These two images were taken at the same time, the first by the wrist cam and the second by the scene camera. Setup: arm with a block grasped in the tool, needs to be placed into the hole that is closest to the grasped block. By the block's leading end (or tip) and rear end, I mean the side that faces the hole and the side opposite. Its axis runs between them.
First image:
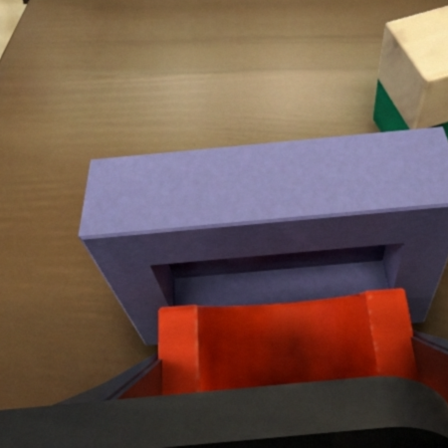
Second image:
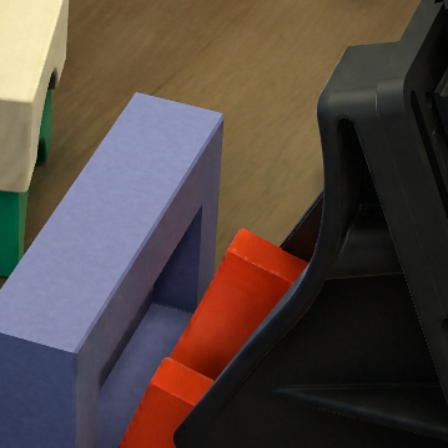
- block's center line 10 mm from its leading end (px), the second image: (215, 364)
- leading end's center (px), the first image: (280, 301)
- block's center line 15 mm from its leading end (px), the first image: (286, 365)
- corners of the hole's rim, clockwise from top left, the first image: (149, 265), (404, 242), (391, 297), (173, 315)
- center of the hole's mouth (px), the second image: (150, 343)
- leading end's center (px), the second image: (175, 343)

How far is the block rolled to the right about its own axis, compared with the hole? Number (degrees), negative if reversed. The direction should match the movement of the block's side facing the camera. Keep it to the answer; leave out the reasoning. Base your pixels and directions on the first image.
1

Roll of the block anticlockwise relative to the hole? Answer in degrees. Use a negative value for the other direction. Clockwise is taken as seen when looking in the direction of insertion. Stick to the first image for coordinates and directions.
-1
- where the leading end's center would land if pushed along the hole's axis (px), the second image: (150, 336)

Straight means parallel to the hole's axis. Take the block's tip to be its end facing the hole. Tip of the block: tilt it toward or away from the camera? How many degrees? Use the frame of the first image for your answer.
Away, 17°
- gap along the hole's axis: 6 mm
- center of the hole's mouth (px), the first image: (279, 282)
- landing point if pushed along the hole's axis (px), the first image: (278, 279)

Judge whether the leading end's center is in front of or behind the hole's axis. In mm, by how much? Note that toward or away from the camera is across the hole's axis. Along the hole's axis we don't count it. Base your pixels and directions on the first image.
in front, 2 mm

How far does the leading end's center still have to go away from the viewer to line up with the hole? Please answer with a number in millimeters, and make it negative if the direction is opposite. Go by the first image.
2

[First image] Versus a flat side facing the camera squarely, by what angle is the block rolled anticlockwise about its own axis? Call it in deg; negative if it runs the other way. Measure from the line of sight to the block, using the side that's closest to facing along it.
-1

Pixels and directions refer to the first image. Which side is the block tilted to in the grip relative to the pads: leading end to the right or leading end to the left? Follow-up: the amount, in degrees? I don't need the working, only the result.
right, 1 deg

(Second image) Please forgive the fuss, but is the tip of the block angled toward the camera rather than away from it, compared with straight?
Yes

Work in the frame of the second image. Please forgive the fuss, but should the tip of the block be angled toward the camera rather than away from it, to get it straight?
No
